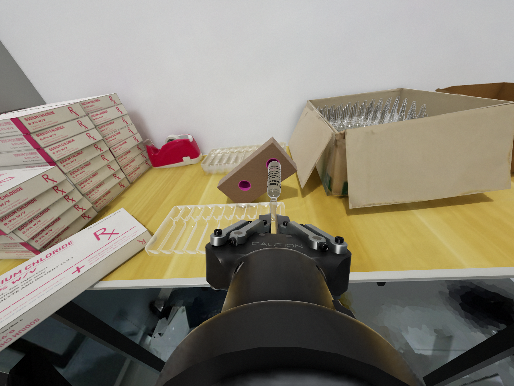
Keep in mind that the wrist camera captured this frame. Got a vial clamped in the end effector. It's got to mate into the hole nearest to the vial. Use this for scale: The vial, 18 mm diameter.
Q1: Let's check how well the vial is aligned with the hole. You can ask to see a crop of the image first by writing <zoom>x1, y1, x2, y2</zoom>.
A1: <zoom>230, 120, 330, 220</zoom>
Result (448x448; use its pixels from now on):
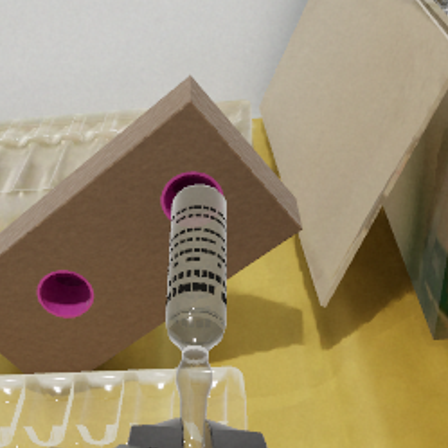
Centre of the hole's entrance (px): (192, 200)
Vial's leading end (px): (199, 202)
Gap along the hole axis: 4.9 mm
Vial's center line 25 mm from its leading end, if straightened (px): (199, 241)
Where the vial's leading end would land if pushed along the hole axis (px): (199, 195)
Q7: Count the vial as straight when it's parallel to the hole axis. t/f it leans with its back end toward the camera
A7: false
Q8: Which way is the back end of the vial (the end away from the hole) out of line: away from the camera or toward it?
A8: Away from the camera
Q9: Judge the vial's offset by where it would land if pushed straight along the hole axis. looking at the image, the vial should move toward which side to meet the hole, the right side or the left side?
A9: the left side
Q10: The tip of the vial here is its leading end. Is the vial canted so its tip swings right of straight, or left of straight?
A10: Right
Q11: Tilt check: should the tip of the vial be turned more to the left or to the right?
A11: left
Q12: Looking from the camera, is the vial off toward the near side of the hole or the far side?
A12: Near side
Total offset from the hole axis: 2.9 mm
